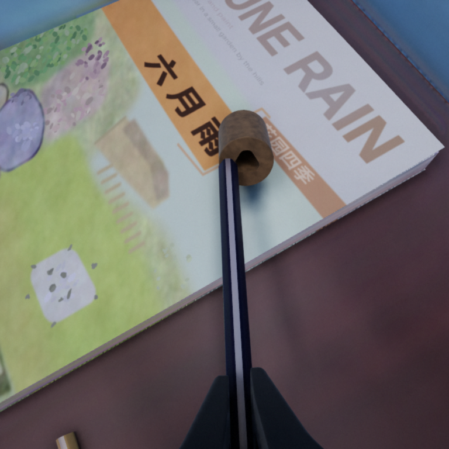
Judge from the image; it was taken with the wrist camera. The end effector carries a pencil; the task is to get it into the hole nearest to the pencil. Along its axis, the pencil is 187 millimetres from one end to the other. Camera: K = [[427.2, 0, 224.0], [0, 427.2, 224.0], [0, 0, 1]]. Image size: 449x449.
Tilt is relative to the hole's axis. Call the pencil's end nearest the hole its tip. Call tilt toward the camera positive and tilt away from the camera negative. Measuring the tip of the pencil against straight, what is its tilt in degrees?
+19°

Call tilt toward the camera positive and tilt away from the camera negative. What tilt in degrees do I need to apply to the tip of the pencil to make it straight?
-19°

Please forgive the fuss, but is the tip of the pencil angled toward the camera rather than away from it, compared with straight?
Yes

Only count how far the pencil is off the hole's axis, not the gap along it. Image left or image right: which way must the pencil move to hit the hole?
Image right

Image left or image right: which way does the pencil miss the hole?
Image left
